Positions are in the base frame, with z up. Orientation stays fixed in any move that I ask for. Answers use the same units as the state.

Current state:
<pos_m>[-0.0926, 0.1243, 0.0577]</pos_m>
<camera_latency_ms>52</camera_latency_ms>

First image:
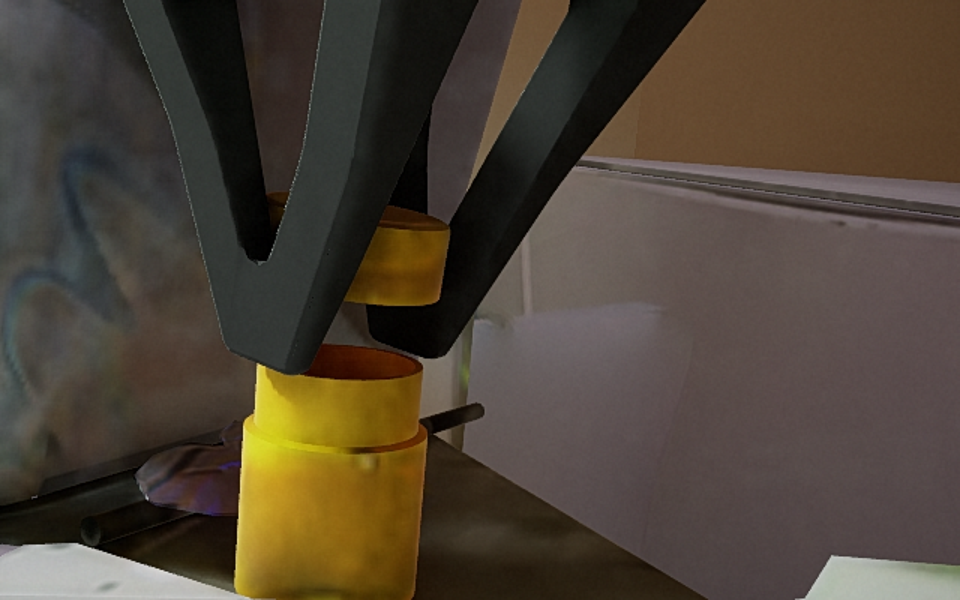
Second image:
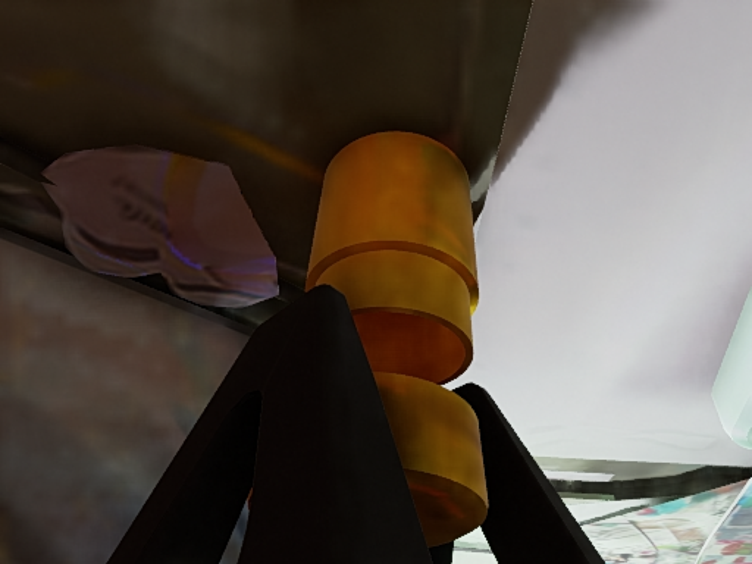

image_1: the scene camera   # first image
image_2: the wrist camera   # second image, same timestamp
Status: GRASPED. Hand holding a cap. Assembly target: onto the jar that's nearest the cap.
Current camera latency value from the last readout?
52 ms

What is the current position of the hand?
[-0.0926, 0.1243, 0.0577]
